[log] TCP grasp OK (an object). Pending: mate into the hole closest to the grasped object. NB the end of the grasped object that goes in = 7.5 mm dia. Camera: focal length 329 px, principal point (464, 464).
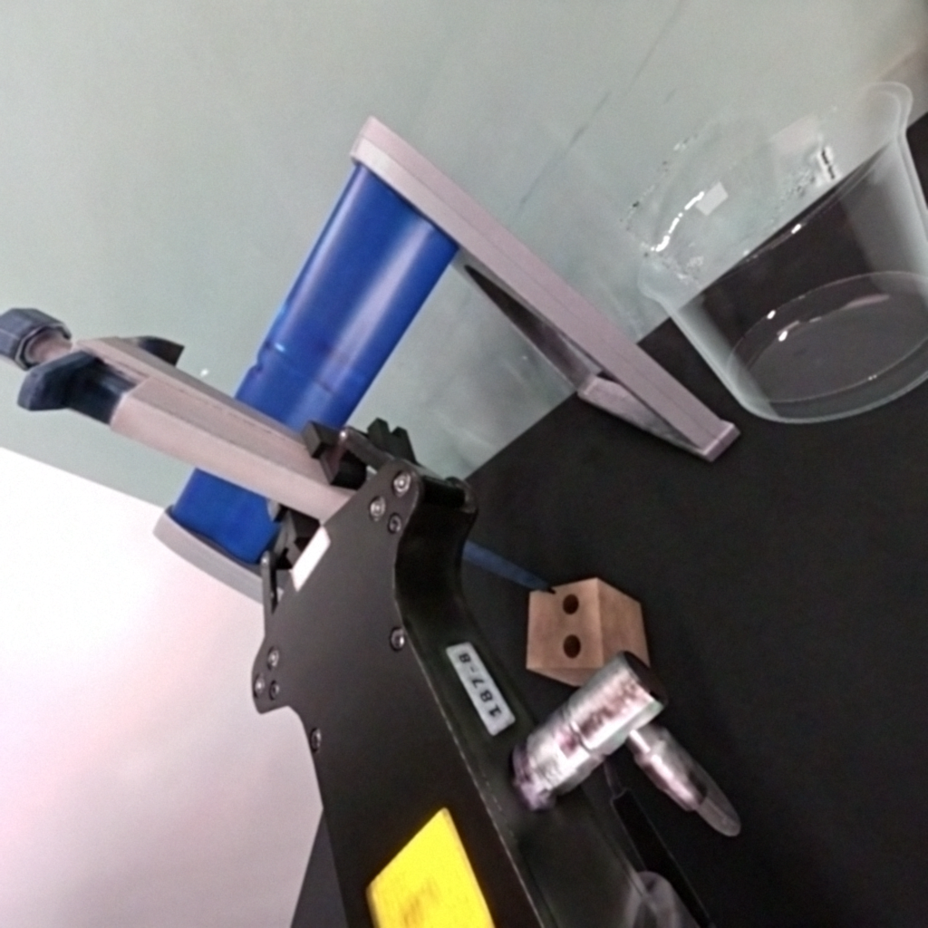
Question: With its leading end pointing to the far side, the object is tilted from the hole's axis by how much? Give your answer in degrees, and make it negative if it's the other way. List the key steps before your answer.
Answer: Leading end at (554, 592)
50 mm back along its center line: (493, 562)
If it were straight, that would be at (493, 560)
The difference has a component of 0.7 px to the near side
At about 1.08 px/mm, that's 0.7 / 1.08 = 0.6 mm
Its tail end leans asin(0.6 / 50) = 1° that way, so its leading end points to the far side
Answer: +1
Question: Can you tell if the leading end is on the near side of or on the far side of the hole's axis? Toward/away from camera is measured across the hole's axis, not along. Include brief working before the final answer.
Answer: Leading end at (554, 592), hole at (570, 604)
Gap along the axis ≈ 11.4 mm
Pushed straight in, it lands at (566, 599)
Its miss has a component of 5.4 px to the far side
Scale that way ≈ 1.34 px/mm
Offset = 5.4 / 1.34 = 4.0 mm
Answer: far side
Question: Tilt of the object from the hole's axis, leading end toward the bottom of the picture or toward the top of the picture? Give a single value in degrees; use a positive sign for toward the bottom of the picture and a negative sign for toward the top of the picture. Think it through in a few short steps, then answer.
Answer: Leading end at (554, 592)
50 mm back along its center line: (493, 562)
If it were straight, that would be at (493, 560)
The difference has a component of 1.6 px toward the bottom of the picture
At about 1.88 px/mm, that's 1.6 / 1.88 = 0.9 mm
Its tail end leans asin(0.9 / 50) = 1° that way, so its leading end points toward the top of the picture
Answer: -1
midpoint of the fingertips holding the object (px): (308, 465)
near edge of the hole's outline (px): (578, 608)
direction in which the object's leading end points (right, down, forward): [0.78, 0.48, 0.40]
